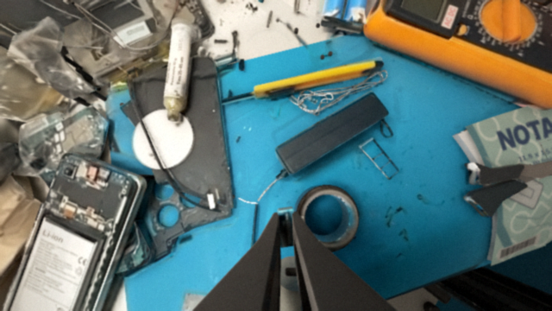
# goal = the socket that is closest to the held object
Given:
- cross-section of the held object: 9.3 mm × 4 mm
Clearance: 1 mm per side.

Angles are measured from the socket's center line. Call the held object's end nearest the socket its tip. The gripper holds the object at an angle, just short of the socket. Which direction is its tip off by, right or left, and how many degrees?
Right, 3 degrees
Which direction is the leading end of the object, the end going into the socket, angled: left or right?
right
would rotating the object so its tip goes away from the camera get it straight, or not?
no
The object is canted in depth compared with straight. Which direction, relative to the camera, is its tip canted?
Away from the camera
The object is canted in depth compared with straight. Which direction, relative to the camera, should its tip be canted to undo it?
Toward the camera
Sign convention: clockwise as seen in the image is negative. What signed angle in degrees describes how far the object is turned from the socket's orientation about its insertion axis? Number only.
7
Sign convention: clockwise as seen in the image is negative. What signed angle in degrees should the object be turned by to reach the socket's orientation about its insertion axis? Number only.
-7
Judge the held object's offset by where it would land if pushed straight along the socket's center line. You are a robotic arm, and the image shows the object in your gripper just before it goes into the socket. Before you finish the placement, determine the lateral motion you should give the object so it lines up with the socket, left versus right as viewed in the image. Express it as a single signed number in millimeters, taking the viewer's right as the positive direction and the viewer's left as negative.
+5.2 mm
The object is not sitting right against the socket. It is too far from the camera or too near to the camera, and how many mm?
Too far from the camera, by 6.7 mm.
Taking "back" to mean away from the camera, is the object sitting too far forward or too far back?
too far back
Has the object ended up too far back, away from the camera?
Yes
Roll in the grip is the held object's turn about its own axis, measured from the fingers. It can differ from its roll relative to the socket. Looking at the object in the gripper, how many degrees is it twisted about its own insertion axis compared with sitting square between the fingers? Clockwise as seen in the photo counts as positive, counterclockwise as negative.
-7°
